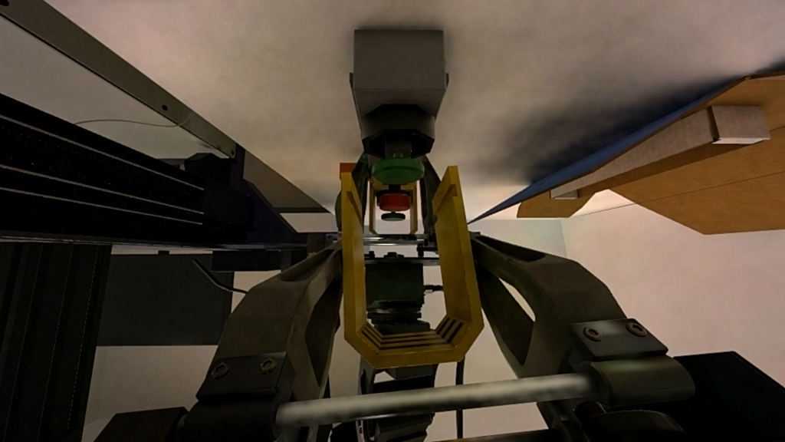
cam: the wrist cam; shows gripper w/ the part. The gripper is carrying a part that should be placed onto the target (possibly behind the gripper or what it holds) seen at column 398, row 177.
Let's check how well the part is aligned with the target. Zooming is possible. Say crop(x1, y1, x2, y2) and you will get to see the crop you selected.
crop(220, 80, 550, 410)
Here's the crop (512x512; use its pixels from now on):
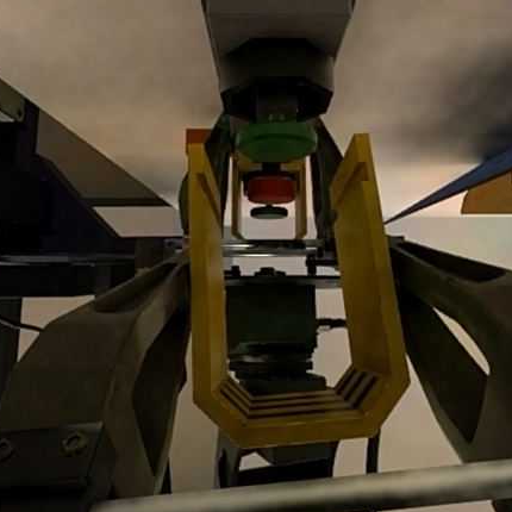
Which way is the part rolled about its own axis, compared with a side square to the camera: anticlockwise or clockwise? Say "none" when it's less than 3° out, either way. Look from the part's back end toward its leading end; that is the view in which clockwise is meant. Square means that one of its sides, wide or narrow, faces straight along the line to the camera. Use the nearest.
clockwise
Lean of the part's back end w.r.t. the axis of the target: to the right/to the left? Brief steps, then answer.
Leading end at [276, 169]
50 mm back along its center line: [288, 301]
If it were straight, that would be at [277, 301]
The difference has a component of 10.1 px to the right
At about 2.8 px/mm, that's 10.1 / 2.8 = 3.6 mm
Its back end leans asin(3.6 / 50) = 4° that way, so its leading end points to the left
=> right
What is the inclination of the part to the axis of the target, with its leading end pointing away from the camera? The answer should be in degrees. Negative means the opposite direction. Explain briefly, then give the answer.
If it were straight, the part would be seen about 74° from end-on
It's seen about 66° from end-on
Its back end leans 74 - 66 = 8° nearer to the camera, so its leading end points further from the camera
=> +8
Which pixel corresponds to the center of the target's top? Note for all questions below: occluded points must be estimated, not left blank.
[276, 151]
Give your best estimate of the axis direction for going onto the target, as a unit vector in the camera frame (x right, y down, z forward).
[-0.01, -0.99, 0.15]
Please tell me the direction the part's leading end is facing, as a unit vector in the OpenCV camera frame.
[-0.08, -0.96, 0.28]
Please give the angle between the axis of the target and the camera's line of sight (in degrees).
72
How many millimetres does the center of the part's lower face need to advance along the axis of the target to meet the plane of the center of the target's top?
8.5 mm
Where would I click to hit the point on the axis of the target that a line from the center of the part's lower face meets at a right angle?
[276, 172]
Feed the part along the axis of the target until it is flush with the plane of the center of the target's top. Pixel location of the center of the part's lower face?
[276, 148]
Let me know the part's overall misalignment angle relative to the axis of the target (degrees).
9
